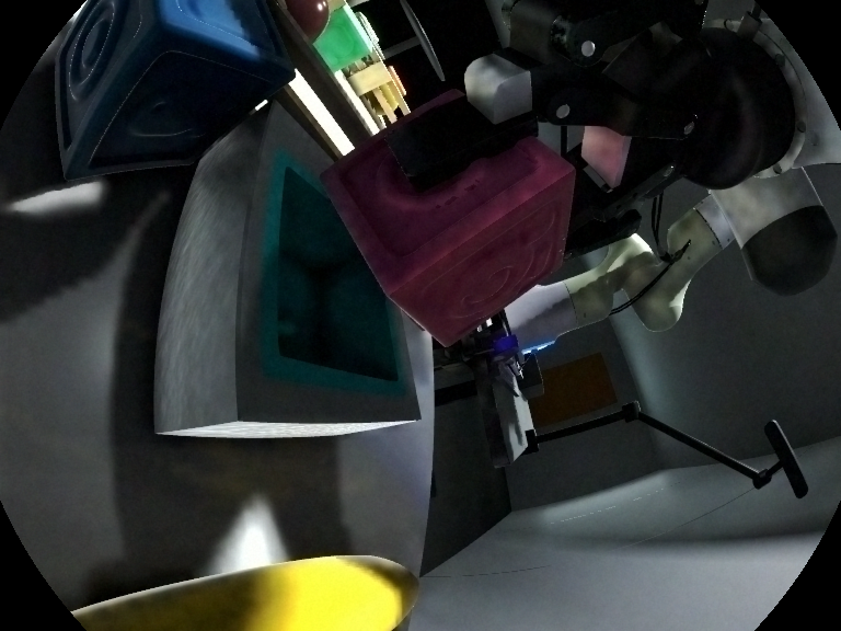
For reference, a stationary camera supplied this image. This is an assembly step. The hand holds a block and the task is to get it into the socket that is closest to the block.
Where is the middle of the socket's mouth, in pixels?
(343, 279)
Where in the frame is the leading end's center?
(384, 266)
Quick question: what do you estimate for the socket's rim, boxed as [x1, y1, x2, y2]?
[278, 161, 399, 382]
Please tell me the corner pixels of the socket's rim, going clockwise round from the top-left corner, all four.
(286, 161), (376, 245), (399, 382), (278, 355)
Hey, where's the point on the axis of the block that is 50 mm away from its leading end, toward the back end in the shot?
(507, 182)
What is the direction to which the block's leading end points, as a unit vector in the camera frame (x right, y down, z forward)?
[-0.82, 0.57, 0.09]
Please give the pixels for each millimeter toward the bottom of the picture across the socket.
3.2
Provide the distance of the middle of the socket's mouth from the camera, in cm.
9.8 cm
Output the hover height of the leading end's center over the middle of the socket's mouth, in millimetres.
10 mm
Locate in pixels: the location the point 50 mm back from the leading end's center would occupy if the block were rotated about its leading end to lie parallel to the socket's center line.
(533, 211)
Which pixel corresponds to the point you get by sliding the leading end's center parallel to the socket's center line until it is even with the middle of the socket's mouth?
(356, 277)
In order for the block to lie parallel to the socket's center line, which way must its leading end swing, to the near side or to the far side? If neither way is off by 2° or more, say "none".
far side
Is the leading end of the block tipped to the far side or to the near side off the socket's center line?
near side
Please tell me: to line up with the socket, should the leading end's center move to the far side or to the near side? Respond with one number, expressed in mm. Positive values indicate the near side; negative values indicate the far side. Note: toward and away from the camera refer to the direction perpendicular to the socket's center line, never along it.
9
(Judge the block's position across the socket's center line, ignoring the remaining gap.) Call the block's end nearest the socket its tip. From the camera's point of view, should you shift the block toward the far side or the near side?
The near side
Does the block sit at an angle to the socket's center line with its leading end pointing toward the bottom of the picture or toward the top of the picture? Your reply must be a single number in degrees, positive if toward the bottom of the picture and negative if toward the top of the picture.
14
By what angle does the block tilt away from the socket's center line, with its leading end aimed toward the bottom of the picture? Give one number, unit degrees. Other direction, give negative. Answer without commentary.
14
